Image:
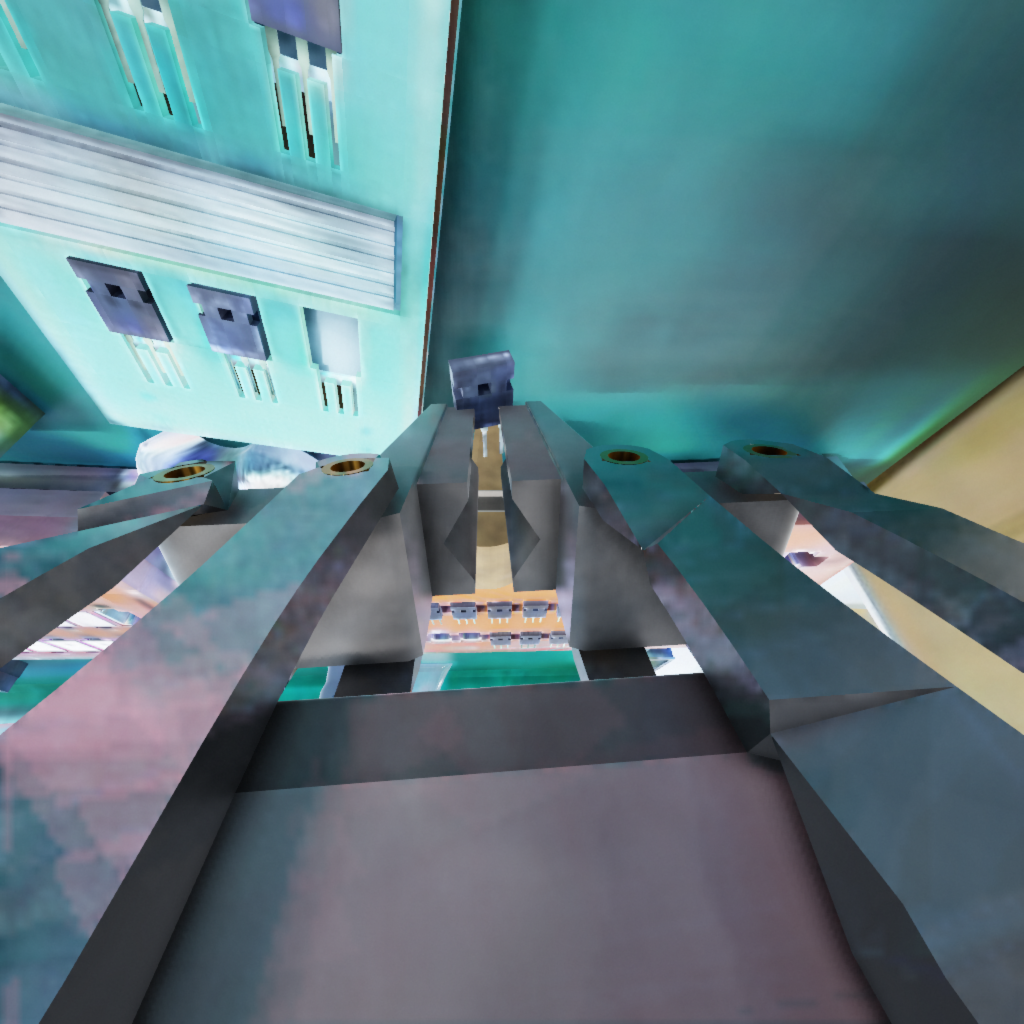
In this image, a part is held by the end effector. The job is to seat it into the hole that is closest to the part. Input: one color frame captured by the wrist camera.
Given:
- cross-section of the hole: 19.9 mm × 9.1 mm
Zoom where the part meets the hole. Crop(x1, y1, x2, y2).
crop(400, 290, 630, 520)
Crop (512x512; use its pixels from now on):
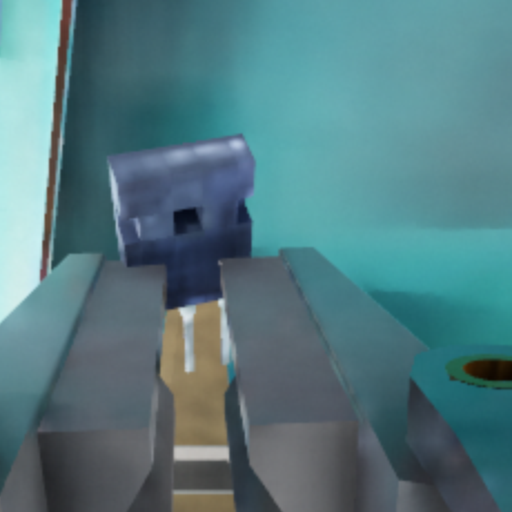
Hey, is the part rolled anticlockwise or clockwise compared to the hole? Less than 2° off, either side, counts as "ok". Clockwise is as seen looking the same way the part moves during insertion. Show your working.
Across its leading end, its midline runs from [151, 379] to [228, 362]
Matched to the hole, that would run from [150, 370] to [230, 370]
So it's rolled about 16° anticlockwise
Final answer: anticlockwise
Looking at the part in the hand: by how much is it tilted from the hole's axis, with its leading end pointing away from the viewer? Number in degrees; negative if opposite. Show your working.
Leading end at [190, 370]
30 mm back along its center line: [183, 206]
If it were straight, that would be at [184, 194]
The difference has a component of 11.7 px toward the viewer
At about 5.08 px/mm, that's 11.7 / 5.08 = 2.3 mm
Its rear end leans asin(2.3 / 30) = 4° that way, so its leading end points away from the viewer
Final answer: 4
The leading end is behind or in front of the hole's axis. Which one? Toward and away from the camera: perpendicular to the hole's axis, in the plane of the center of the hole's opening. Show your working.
Leading end at [190, 370], hole at [191, 469]
Gap along the axis ≈ 22.8 mm
Pushed straight in, it lands at [193, 465]
Its miss has a component of 3.5 px away from the viewer
Scale that way ≈ 4.65 px/mm
Offset = 3.5 / 4.65 = 0.8 mm
Final answer: behind
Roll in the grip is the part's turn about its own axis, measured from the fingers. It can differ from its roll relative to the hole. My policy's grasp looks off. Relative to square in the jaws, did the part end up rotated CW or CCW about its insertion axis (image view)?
CCW
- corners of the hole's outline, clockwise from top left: [133, 448], [249, 448], [251, 490], [131, 490]
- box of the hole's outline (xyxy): [131, 448, 251, 490]
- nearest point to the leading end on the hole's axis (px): [188, 374]
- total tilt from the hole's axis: 4°
